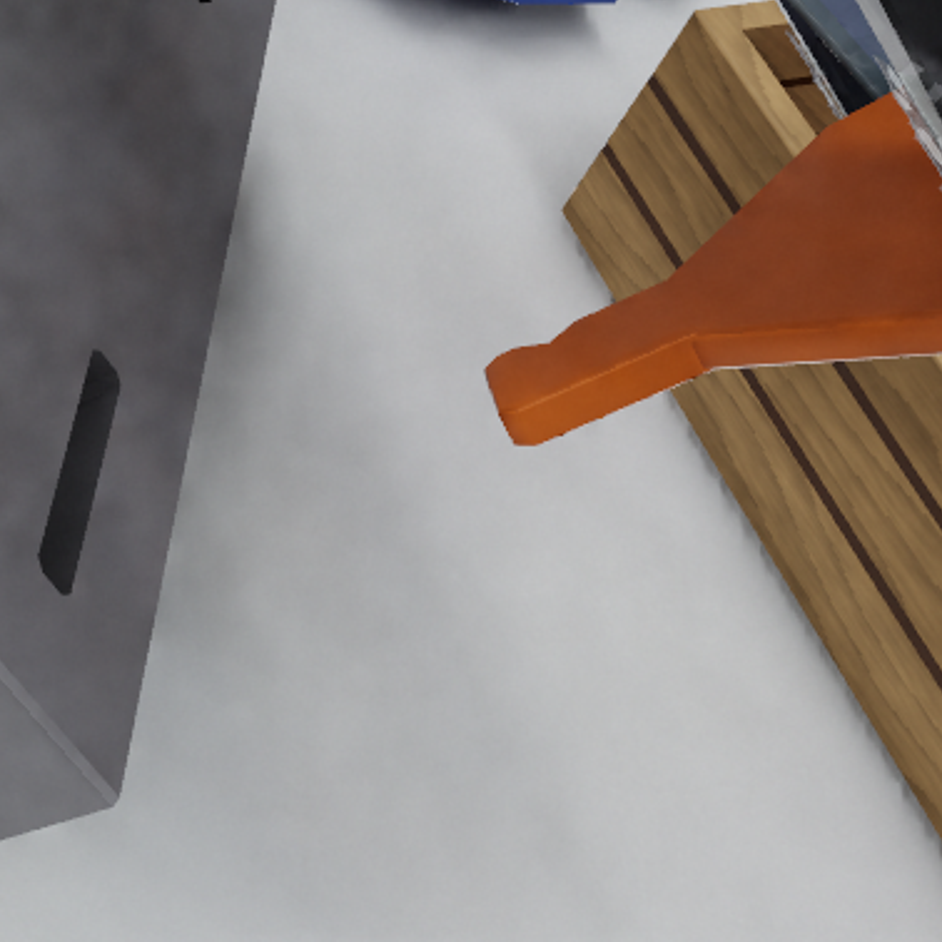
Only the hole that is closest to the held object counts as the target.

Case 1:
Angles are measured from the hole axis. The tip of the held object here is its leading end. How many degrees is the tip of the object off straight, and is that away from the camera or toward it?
15°, toward the camera
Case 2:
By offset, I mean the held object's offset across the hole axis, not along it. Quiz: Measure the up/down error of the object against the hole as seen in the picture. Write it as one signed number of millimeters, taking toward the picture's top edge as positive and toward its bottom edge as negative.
-6.2 mm
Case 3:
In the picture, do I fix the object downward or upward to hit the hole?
Fix it upward in the picture.
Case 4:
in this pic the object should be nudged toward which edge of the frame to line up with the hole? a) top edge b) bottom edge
a
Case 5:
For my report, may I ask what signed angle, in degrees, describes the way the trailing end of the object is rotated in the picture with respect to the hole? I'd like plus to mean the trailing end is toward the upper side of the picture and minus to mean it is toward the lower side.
+3°
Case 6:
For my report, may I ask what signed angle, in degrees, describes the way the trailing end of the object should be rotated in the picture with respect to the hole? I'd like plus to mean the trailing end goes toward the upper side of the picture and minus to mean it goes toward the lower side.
-3°
